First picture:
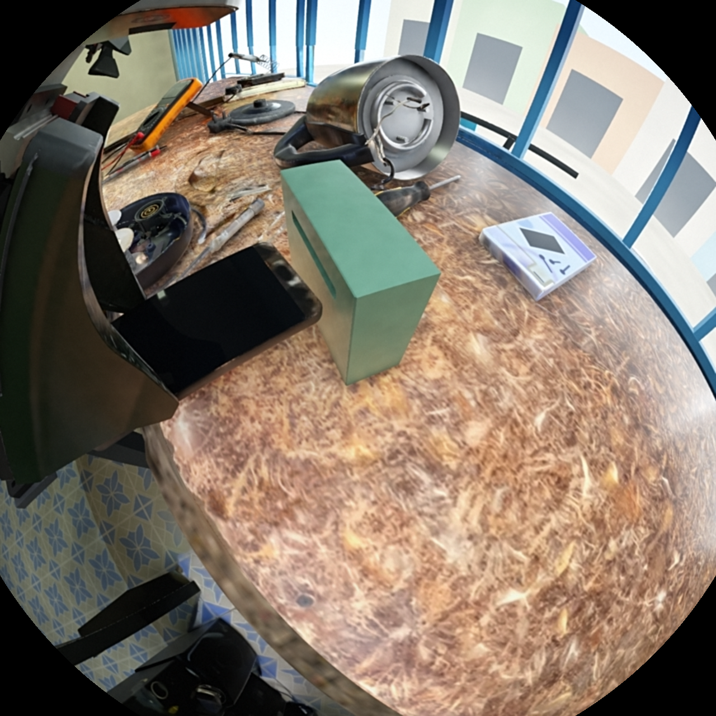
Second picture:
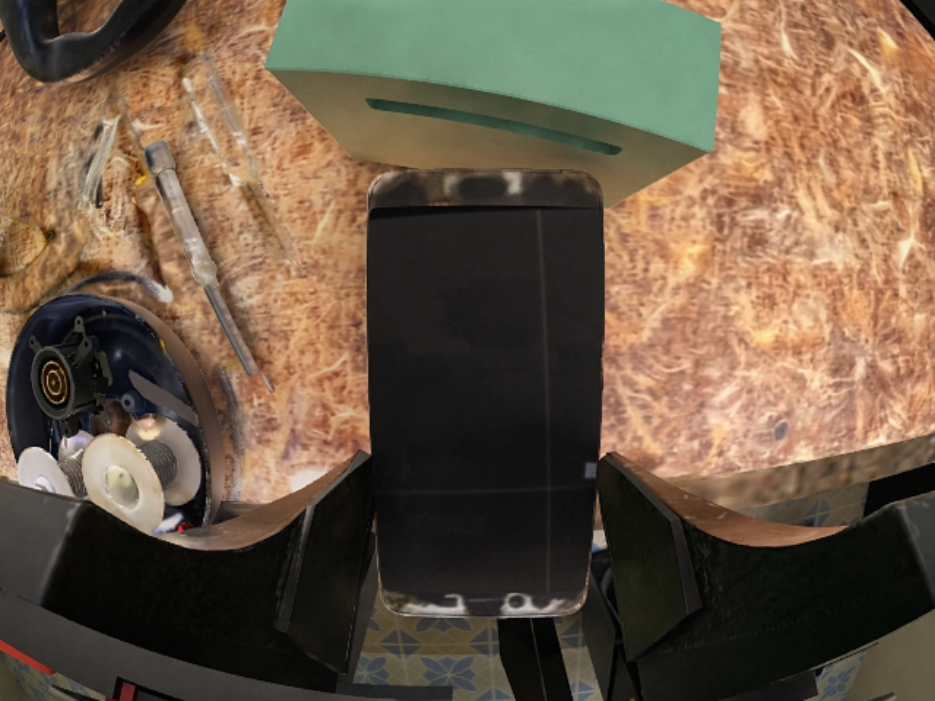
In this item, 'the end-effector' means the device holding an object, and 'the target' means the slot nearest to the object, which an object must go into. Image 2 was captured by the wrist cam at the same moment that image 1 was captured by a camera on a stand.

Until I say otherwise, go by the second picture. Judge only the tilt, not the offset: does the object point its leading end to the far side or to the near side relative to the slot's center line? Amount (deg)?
Far side, 3°
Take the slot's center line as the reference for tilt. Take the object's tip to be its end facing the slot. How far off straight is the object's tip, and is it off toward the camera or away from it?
3°, away from the camera
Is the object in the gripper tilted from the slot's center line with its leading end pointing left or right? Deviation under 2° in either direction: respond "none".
Left
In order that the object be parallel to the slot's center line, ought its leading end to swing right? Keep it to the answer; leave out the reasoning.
Yes
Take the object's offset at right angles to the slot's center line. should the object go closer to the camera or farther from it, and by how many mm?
closer to the camera, 15.0 mm
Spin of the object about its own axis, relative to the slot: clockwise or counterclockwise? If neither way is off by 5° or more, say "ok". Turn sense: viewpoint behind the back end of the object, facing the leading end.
ok
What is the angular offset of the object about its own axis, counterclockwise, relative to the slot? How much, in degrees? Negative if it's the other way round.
1
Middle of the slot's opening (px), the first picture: (310, 249)
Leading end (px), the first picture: (294, 273)
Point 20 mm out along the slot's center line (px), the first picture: (275, 259)
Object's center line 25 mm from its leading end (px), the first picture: (256, 291)
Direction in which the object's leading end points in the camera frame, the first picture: [0.80, -0.49, 0.36]
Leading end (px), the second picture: (485, 170)
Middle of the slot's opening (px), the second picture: (493, 122)
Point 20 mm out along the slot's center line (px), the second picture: (479, 189)
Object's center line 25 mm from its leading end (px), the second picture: (485, 250)
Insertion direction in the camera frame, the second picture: [0.20, -0.97, -0.13]
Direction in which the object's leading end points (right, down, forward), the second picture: [0.00, -1.00, -0.09]
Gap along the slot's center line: 0.0105 m
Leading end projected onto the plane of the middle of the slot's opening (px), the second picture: (491, 139)
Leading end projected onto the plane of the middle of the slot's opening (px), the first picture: (311, 267)
